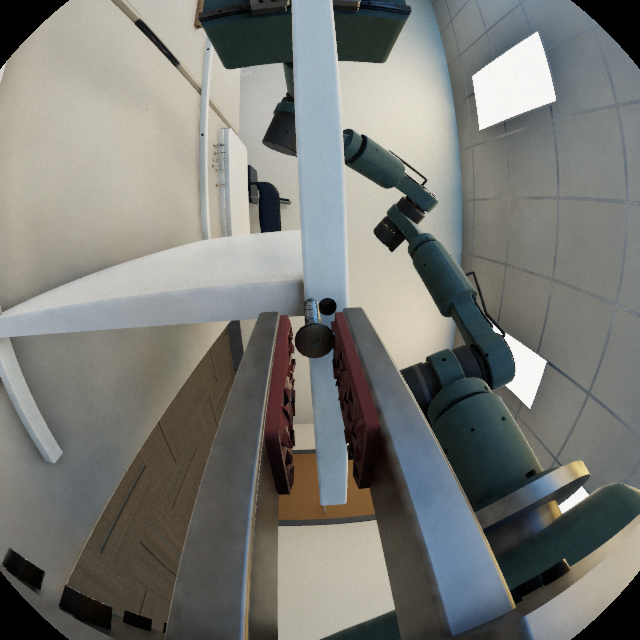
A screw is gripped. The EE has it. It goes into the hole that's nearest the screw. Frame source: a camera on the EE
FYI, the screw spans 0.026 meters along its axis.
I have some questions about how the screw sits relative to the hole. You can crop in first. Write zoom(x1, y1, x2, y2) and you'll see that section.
zoom(260, 260, 360, 360)
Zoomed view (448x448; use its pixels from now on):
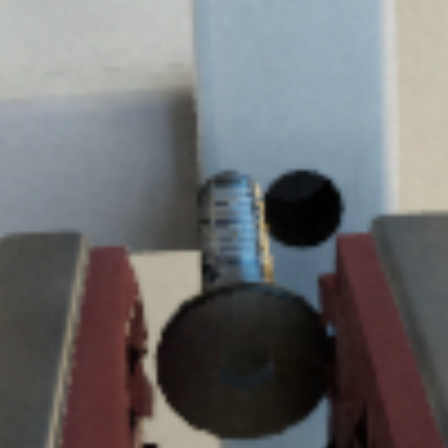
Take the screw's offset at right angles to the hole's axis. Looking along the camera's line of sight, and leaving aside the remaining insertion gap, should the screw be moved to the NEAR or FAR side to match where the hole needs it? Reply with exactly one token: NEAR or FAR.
FAR
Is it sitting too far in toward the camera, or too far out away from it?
Too far in toward the camera
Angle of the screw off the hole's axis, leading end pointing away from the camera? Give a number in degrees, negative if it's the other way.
-5
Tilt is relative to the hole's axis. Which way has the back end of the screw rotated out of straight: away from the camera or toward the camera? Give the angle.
Away from the camera, 5°
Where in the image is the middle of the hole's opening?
(302, 209)
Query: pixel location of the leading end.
(229, 198)
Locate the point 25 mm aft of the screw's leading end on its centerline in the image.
(244, 360)
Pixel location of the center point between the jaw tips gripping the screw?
(235, 362)
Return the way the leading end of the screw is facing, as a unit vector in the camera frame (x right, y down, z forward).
[-0.06, -0.42, 0.90]
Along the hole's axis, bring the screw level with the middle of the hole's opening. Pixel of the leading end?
(228, 191)
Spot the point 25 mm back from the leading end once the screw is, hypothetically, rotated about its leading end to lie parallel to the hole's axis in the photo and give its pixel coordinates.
(234, 329)
